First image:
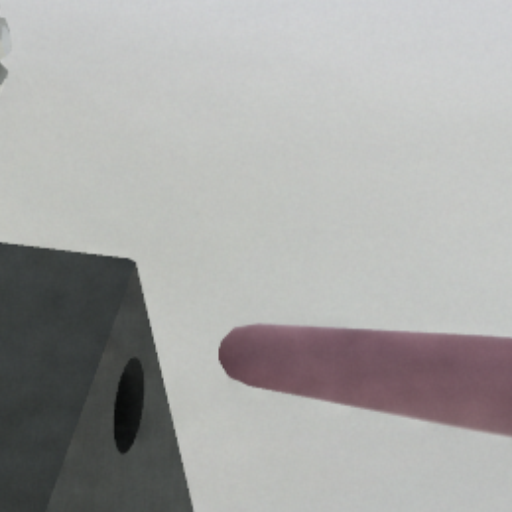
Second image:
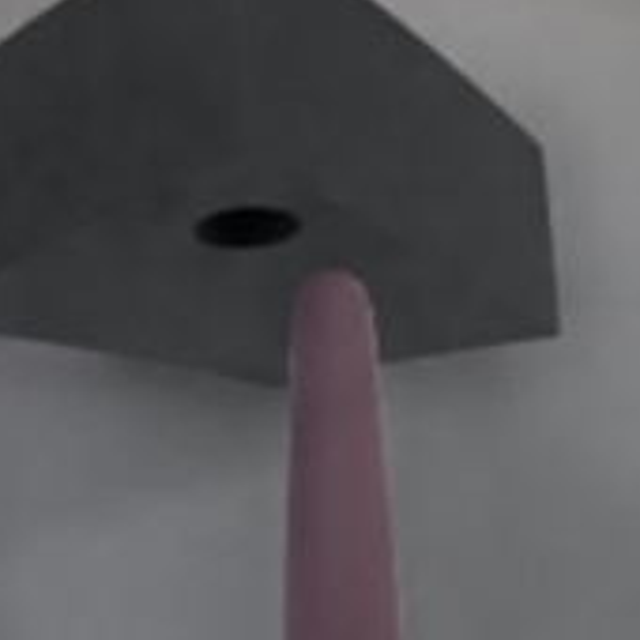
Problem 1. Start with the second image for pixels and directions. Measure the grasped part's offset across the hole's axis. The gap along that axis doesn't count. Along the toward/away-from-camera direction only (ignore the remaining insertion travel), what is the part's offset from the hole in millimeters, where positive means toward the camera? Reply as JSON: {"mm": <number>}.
{"mm": 4.3}

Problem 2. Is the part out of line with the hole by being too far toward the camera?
Yes

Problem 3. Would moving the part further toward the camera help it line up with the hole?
No

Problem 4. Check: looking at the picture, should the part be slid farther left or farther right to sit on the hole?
Farther left

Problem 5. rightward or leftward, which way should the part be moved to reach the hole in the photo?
leftward
